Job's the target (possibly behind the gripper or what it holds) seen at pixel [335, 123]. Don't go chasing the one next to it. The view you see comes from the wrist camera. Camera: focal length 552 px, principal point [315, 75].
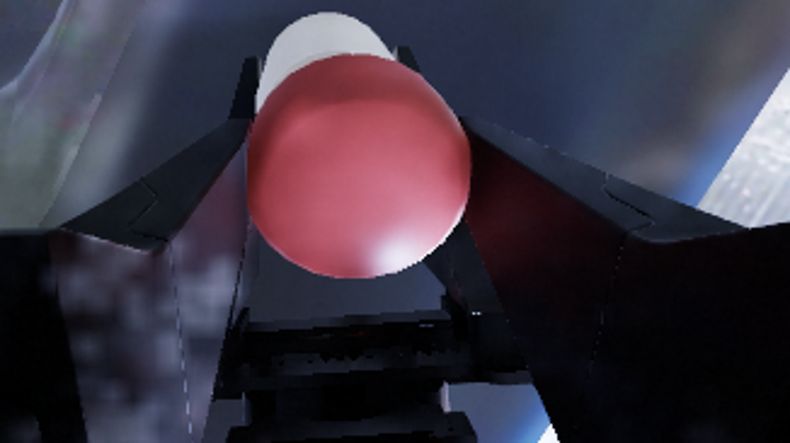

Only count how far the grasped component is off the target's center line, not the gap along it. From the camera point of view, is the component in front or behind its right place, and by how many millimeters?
Behind, 1.8 mm
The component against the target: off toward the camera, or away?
away
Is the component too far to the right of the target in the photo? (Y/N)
Y
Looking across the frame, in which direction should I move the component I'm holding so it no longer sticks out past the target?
To the left.
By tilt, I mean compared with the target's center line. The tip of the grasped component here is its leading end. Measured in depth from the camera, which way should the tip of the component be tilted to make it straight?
Away from the camera
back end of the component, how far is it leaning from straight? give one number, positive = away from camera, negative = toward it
+6°
